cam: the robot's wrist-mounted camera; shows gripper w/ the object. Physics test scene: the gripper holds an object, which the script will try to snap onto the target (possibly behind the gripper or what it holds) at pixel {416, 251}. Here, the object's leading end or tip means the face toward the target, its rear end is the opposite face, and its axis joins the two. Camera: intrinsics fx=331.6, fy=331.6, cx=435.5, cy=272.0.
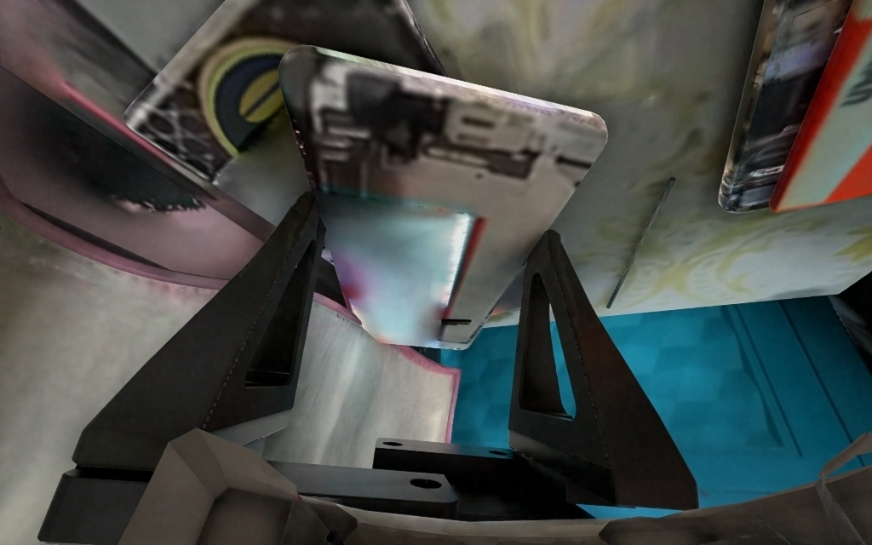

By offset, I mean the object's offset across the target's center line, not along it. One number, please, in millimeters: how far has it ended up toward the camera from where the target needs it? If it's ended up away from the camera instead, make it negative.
+7.8 mm

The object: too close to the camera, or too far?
Too close

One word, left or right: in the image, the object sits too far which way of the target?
right

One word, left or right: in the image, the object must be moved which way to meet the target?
left

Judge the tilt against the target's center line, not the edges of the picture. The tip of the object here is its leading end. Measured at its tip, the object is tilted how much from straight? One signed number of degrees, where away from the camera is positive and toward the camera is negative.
+4°

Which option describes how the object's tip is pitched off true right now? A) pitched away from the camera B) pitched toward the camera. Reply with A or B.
A
